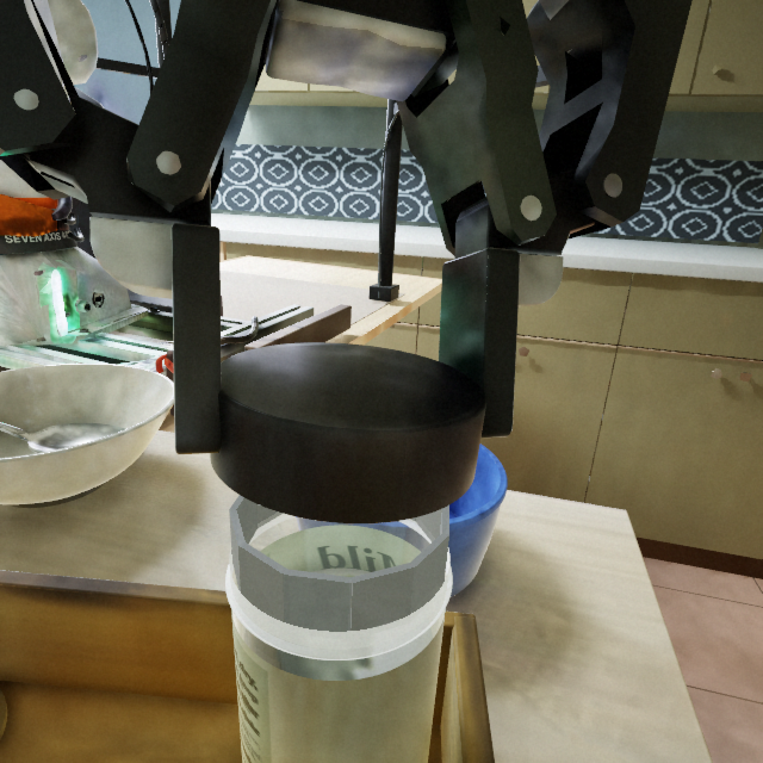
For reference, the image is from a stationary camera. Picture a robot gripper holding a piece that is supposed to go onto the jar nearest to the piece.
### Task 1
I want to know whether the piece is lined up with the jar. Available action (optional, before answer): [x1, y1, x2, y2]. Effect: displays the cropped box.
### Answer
[140, 250, 560, 670]
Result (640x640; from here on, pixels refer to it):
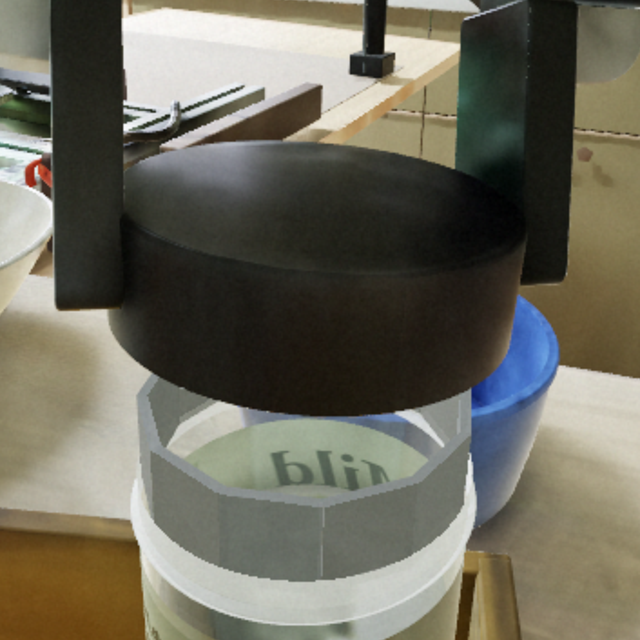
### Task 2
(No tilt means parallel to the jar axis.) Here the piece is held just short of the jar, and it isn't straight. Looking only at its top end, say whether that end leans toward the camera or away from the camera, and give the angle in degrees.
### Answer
Away from the camera, 2°
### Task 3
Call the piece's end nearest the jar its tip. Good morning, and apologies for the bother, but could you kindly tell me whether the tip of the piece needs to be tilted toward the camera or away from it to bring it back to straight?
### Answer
Away
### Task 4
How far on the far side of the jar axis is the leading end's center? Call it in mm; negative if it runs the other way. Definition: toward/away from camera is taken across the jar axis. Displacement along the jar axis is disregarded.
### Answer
0
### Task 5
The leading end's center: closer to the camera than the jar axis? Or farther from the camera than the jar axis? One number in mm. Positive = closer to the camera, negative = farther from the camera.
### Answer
0
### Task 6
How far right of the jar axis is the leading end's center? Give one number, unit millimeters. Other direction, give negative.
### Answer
0
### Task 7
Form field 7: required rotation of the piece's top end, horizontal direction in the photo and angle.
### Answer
Left, 3°
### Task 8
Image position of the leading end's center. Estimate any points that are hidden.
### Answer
(313, 305)
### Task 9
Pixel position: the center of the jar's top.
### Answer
(309, 388)
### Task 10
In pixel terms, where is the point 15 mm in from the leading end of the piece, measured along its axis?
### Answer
(322, 197)
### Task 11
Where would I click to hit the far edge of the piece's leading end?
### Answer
(314, 234)
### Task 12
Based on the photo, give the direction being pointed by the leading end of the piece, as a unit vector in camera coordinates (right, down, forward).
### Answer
[-0.10, 0.94, 0.31]
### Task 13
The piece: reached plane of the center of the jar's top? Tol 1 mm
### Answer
no
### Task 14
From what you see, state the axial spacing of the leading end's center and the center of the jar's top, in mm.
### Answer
13 mm
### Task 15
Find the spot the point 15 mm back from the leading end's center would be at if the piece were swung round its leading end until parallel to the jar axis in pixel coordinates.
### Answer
(316, 197)
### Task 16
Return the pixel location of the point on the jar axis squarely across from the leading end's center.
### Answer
(311, 306)
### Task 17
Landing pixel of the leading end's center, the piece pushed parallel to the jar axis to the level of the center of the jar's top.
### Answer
(311, 387)
